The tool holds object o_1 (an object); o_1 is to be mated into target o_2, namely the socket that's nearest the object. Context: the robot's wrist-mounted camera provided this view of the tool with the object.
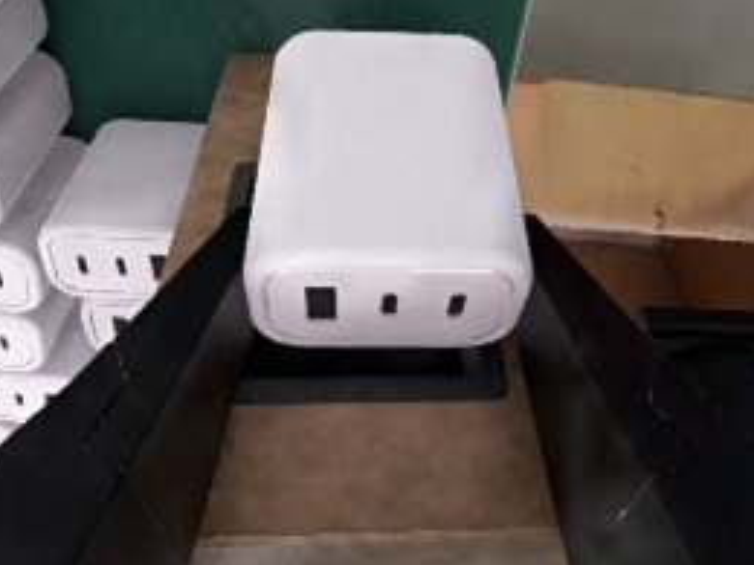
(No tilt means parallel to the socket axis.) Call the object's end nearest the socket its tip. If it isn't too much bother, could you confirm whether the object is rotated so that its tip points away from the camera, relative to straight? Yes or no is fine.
Yes
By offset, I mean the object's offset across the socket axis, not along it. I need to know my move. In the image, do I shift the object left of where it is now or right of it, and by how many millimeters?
Left of it, 6.5 mm
